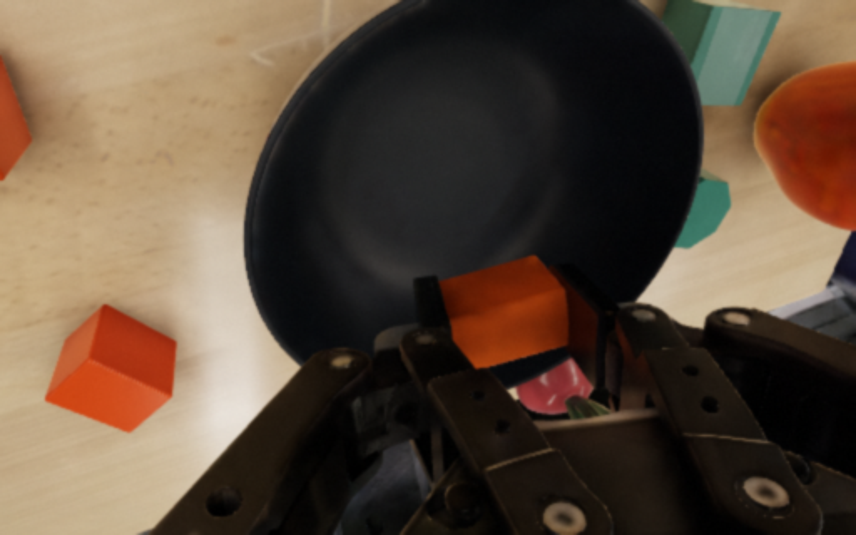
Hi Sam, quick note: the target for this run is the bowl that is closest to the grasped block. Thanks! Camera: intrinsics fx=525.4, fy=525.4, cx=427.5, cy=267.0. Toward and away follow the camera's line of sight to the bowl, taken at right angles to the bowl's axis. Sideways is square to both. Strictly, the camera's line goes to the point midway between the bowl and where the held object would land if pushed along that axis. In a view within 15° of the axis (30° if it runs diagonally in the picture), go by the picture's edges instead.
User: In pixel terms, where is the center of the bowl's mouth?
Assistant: (495, 240)
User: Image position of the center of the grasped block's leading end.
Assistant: (486, 295)
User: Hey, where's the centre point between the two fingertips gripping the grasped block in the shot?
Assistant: (491, 301)
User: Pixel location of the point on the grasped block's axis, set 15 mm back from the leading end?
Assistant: (496, 313)
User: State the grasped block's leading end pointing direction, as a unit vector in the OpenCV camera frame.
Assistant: [-0.10, -0.33, 0.94]
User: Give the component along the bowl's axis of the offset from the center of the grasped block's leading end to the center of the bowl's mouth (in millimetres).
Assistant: 20.3 mm
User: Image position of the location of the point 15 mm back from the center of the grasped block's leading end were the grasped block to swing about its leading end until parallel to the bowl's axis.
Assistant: (505, 324)
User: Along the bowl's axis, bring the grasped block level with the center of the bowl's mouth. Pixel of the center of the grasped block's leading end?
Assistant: (464, 261)
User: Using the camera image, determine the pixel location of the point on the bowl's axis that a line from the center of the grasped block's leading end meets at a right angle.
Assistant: (520, 273)
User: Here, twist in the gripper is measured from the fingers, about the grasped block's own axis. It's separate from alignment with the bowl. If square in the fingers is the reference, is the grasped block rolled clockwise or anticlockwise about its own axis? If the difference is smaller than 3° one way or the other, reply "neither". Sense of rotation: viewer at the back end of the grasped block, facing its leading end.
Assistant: Anticlockwise
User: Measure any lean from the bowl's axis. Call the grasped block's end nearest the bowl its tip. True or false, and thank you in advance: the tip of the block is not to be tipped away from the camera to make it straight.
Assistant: True
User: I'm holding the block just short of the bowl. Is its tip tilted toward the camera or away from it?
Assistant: Away from the camera.
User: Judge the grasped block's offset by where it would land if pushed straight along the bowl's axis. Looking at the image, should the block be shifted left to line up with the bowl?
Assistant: No
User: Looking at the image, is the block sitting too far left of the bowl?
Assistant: Yes
